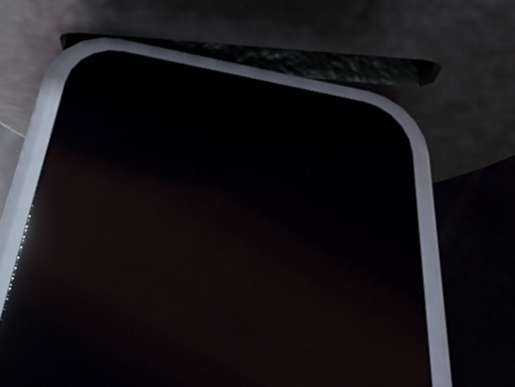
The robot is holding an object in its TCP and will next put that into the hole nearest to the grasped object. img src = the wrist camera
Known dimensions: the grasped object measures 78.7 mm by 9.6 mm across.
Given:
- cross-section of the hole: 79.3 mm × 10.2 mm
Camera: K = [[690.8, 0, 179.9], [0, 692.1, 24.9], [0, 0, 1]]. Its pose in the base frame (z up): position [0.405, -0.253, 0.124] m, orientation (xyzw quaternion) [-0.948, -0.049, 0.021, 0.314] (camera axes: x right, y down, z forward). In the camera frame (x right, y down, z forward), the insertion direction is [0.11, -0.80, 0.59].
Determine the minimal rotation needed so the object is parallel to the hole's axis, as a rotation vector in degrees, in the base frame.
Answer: [1, 0, 1]

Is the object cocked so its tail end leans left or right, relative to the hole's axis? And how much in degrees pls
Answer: 1 degree left

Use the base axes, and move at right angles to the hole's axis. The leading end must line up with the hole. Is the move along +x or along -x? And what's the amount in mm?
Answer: 0.6 mm +x

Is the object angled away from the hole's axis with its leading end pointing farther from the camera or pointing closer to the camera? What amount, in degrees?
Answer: 1 degree farther

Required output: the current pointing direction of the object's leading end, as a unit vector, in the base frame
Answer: [0.02, 1.00, -0.02]

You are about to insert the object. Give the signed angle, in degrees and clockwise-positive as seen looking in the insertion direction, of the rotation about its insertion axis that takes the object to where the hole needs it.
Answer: -11°

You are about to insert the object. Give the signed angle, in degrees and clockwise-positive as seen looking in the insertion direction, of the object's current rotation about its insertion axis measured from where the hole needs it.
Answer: +11°

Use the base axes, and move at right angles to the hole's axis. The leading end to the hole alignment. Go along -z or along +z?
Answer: +z

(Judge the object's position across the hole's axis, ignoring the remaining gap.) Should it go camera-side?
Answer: Yes.

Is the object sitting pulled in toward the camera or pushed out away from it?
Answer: Pushed out away from the camera, 2.0 mm.

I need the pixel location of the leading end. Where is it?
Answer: [241, 72]

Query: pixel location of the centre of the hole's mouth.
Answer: [245, 59]

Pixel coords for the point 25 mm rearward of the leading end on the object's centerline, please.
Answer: [231, 181]

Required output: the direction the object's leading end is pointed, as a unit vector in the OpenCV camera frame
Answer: [0.13, -0.79, 0.61]

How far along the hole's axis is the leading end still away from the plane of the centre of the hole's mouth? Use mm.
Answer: 1.9 mm

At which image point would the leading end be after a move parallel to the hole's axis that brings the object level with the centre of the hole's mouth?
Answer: [242, 64]
